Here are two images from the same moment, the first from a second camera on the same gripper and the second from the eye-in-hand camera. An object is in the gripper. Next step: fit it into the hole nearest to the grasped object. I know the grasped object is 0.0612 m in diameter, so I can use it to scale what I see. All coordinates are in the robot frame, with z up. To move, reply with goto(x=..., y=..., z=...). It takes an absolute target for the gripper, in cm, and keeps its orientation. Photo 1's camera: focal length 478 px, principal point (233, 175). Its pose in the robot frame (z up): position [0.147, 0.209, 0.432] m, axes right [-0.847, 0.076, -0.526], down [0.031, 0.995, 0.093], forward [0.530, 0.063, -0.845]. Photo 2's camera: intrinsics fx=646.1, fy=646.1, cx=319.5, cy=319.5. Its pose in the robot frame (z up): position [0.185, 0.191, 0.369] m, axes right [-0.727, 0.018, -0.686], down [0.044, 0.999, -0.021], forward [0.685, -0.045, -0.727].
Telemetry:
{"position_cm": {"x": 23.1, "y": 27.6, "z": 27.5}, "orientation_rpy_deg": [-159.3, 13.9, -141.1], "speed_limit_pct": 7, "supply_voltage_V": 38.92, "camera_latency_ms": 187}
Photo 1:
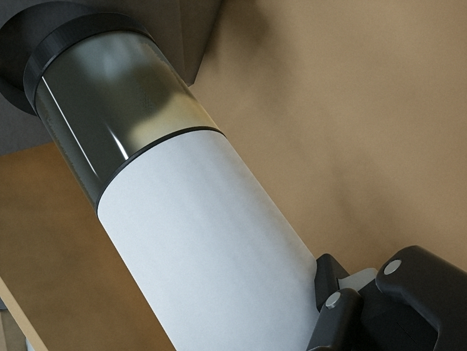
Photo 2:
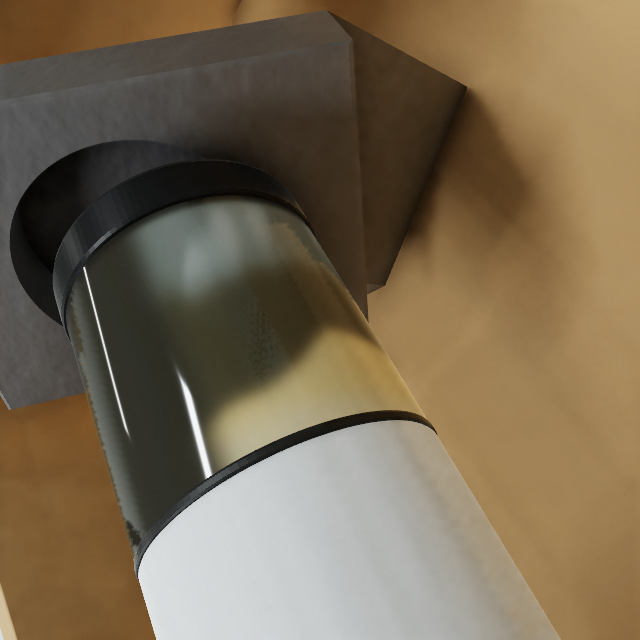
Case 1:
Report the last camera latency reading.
187 ms
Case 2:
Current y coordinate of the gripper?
27.6 cm
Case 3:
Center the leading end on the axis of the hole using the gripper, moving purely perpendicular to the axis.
goto(x=23.9, y=28.0, z=28.2)
